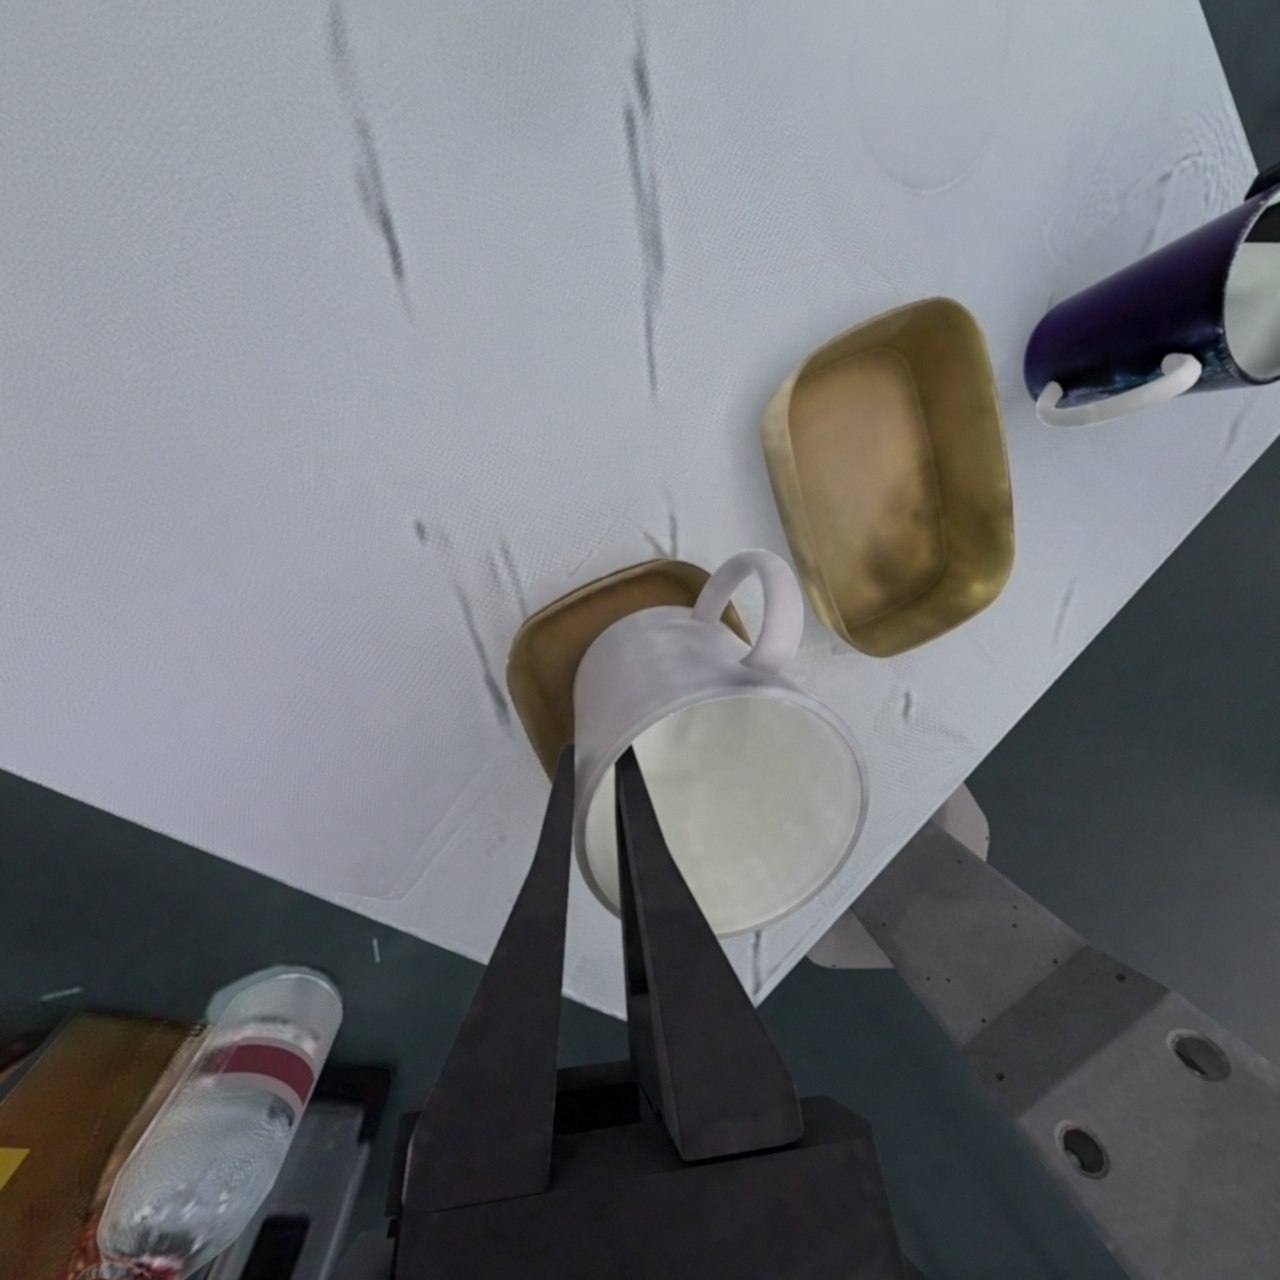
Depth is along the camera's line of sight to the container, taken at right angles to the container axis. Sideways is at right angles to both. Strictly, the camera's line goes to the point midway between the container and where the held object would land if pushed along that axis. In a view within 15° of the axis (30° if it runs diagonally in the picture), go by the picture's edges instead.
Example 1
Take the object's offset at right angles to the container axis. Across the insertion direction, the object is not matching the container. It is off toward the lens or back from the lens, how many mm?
Toward the lens, 25.9 mm.

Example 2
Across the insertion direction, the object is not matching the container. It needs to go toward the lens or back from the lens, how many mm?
Back from the lens, 25.9 mm.

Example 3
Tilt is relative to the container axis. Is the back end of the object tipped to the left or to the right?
left

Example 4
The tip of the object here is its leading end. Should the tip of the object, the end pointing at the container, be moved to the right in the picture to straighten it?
No

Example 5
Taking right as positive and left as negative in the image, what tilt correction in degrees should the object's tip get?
-4°
